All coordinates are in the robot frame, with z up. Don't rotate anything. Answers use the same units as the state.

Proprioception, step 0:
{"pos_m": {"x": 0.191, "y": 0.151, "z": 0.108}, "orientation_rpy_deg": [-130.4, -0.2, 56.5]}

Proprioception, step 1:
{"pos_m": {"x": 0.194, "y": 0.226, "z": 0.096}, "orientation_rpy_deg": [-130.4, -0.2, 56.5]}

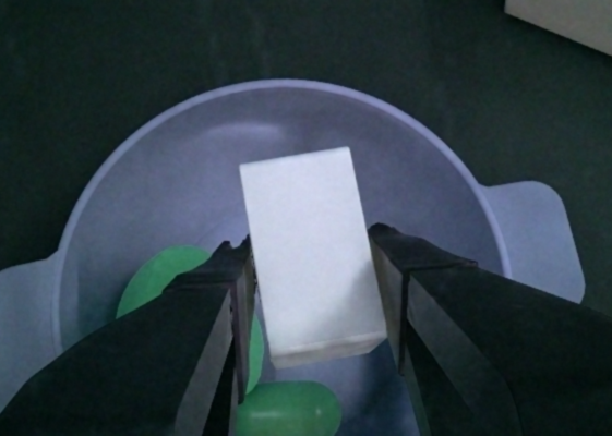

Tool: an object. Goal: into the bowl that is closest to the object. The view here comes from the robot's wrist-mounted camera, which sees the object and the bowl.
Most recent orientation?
[-130.4, -0.2, 56.5]

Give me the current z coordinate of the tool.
0.096 m

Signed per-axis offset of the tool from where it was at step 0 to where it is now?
{"x": 0.003, "y": 0.075, "z": -0.012}
